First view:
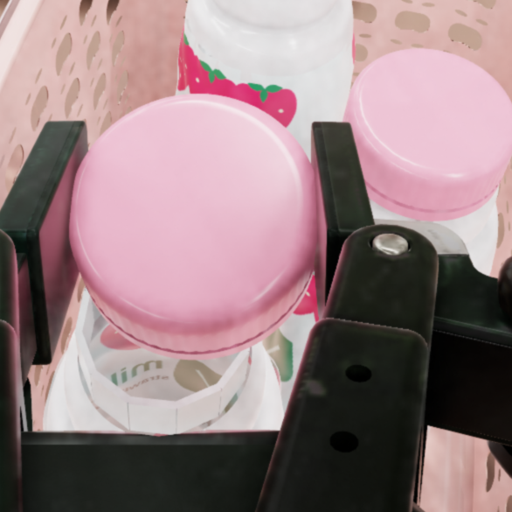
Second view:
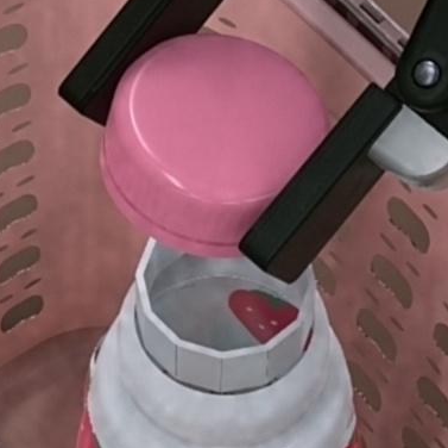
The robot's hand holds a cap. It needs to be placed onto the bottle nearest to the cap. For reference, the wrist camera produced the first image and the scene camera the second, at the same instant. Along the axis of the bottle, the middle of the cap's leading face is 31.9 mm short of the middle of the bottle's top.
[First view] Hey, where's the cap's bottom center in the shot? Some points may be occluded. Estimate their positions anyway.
x=198, y=237
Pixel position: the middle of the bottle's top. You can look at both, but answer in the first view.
x=165, y=319
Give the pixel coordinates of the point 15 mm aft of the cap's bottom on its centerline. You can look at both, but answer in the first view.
x=194, y=203
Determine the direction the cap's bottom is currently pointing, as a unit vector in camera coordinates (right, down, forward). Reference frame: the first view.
[0.00, 0.54, 0.84]
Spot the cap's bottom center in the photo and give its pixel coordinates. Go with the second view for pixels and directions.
x=208, y=167
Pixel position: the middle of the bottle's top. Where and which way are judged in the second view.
x=225, y=279
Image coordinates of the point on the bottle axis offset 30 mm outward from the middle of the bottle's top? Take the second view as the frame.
x=229, y=194
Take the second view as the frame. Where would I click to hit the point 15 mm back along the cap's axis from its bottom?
x=223, y=116
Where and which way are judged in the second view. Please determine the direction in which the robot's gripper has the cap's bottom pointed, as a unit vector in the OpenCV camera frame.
[-0.14, 0.65, 0.74]
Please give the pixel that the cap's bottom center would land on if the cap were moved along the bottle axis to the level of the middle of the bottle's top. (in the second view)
x=205, y=258
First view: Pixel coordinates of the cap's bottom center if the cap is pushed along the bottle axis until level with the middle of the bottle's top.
x=195, y=323
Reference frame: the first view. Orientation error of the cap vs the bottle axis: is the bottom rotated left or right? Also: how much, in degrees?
Right, 4°
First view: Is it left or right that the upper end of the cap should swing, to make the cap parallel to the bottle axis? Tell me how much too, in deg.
Right, 4°
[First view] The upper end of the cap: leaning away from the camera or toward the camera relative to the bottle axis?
Toward
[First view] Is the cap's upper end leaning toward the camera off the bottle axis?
Yes
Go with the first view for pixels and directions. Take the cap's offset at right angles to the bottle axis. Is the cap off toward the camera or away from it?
toward
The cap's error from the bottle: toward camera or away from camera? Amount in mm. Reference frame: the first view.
Toward camera, 0.9 mm.
